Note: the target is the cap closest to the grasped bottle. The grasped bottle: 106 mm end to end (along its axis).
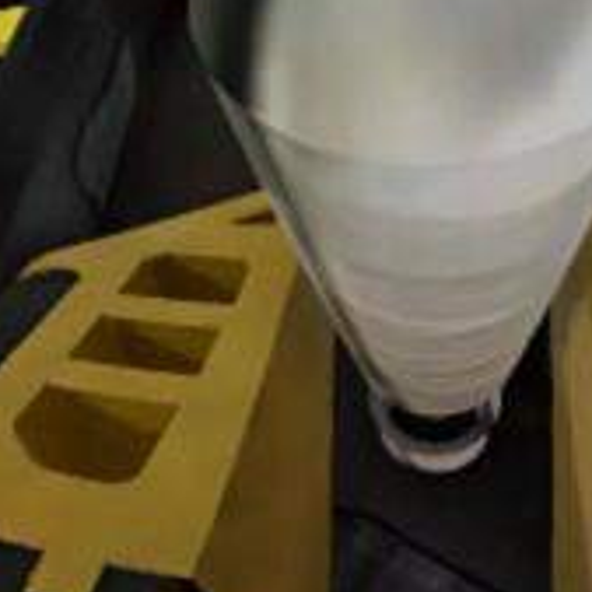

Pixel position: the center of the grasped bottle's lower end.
x=435, y=373
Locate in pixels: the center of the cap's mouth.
x=435, y=395
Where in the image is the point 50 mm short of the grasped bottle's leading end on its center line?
x=438, y=277
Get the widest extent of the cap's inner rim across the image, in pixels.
105 px
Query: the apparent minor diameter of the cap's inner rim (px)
94 px
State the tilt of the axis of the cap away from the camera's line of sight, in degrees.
16 deg
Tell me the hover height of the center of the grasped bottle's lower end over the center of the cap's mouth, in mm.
8.3 mm
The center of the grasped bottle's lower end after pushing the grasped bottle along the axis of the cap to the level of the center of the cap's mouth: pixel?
x=434, y=386
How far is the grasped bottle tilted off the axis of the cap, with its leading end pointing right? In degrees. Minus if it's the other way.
0
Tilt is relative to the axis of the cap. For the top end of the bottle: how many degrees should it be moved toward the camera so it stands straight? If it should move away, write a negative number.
-4°
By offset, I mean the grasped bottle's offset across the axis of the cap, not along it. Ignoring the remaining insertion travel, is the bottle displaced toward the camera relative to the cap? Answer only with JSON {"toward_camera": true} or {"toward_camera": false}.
{"toward_camera": false}
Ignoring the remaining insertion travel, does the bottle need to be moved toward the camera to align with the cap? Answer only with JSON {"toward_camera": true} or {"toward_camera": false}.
{"toward_camera": true}
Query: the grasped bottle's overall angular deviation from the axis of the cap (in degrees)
4 deg
